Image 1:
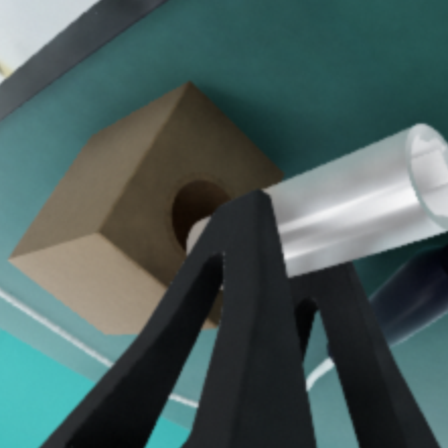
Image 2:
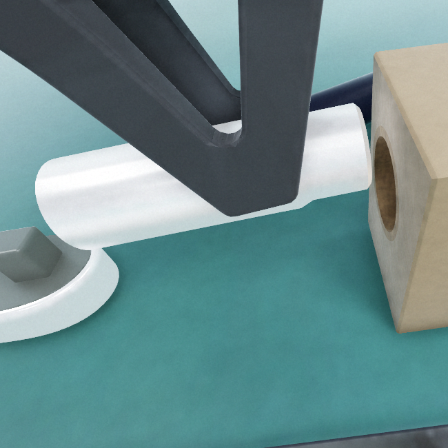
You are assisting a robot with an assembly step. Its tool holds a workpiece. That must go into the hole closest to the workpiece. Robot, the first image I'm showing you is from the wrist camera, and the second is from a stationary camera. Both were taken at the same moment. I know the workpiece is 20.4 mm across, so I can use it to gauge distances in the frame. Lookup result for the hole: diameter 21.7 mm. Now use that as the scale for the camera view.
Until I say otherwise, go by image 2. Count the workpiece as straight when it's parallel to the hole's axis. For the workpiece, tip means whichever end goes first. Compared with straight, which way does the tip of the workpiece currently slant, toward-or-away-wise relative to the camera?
Toward the camera

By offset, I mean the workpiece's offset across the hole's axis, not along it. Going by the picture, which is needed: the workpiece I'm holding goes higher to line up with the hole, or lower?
lower

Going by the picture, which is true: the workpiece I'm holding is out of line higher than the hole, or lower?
higher

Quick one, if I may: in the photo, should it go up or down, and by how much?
Down, 8.9 mm

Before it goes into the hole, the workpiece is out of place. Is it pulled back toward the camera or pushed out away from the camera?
Pulled back

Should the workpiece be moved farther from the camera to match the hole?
Yes

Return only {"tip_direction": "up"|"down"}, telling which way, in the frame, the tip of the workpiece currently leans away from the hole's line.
{"tip_direction": "up"}

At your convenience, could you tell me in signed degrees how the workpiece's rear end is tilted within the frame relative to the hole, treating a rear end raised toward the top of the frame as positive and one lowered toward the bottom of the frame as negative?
-4°
